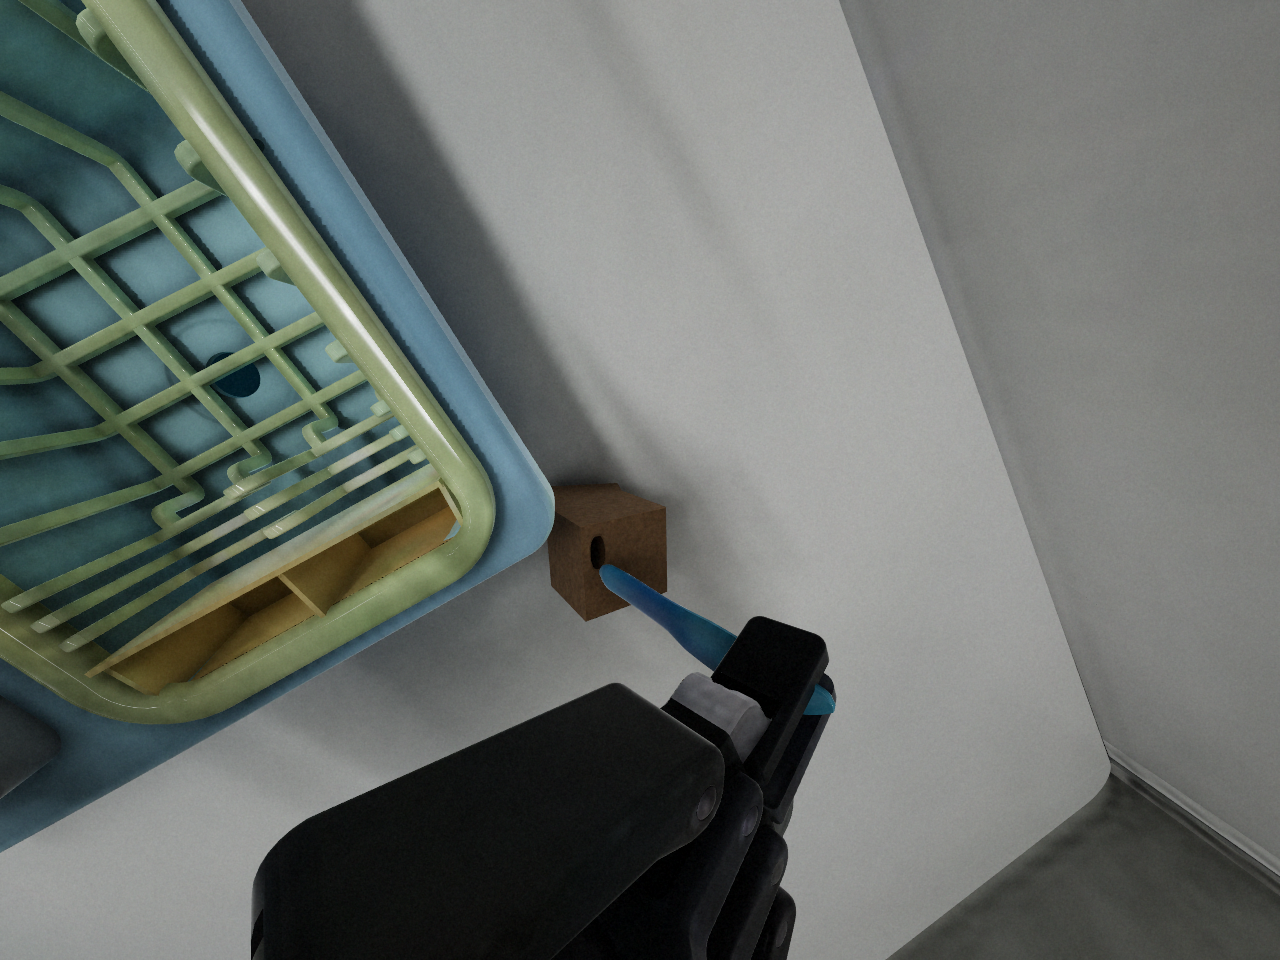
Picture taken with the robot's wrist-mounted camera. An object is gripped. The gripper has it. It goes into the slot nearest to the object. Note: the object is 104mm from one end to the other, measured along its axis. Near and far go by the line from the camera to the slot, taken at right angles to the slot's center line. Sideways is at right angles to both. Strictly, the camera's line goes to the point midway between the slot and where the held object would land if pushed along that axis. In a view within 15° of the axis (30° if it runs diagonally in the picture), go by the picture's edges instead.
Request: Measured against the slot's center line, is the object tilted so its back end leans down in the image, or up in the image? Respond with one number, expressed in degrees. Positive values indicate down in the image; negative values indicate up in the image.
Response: -3
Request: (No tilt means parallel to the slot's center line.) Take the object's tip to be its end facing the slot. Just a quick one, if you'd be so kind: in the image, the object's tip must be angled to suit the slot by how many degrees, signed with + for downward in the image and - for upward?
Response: -3°
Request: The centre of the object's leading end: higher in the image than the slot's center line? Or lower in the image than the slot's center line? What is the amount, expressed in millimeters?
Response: 5.8 mm lower
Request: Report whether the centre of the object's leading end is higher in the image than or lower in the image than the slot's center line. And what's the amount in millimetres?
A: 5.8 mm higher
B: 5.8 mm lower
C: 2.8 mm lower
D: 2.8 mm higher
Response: B
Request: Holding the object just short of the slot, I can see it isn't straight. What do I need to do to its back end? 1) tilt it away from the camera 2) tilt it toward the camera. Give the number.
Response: 2
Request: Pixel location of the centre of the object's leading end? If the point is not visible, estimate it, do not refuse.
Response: (601, 571)
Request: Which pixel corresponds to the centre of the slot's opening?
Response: (597, 552)
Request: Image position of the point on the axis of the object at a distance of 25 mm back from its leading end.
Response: (635, 593)
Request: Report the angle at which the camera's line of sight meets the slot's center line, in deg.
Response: 34
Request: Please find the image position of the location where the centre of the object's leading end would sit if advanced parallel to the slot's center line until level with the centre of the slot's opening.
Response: (593, 566)
